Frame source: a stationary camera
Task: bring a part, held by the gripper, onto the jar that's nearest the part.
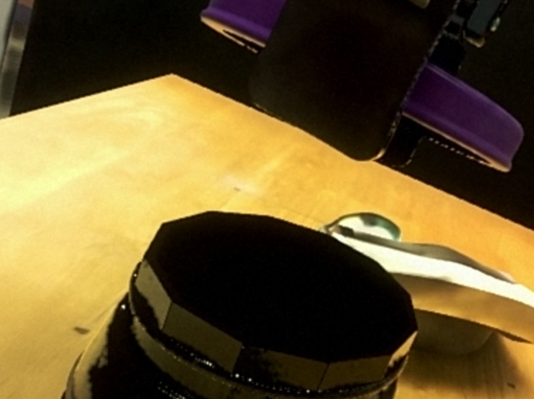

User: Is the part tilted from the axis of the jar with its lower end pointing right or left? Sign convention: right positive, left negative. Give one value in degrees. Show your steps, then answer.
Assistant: Lower end at (365, 102)
10 mm back along its center line: (385, 58)
If it were straight, that would be at (383, 57)
The difference has a component of 2.5 px right
At about 5.11 px/mm, that's 2.5 / 5.11 = 0.5 mm
Its rear end leans asin(0.5 / 10) = 3° that way, so its lower end points left
Answer: -3
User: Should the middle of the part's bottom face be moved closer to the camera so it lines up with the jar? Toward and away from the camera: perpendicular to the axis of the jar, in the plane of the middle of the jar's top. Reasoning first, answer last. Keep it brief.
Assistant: Lower end at (365, 102), jar at (294, 277)
Gap along the axis ≈ 42.1 mm
Pushed straight on, it lands at (297, 271)
Its miss has a component of 5.8 px farther from the camera
Scale that way ≈ 2.08 px/mm
Offset = 5.8 / 2.08 = 2.8 mm
Answer: Yes
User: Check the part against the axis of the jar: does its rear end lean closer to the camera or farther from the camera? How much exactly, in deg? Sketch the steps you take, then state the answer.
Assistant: If it were straight, the part would be seen about 79° from end-on
It's seen about 92° from end-on
Its rear end leans 92 - 79 = 13° farther from the camera, so its lower end points closer to the camera
Answer: 13° farther
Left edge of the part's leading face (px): (203, 22)
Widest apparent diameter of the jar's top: 281 px
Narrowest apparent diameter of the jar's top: 130 px
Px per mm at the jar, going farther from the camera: 2.1
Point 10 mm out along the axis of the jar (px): (309, 239)
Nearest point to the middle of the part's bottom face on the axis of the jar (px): (363, 104)
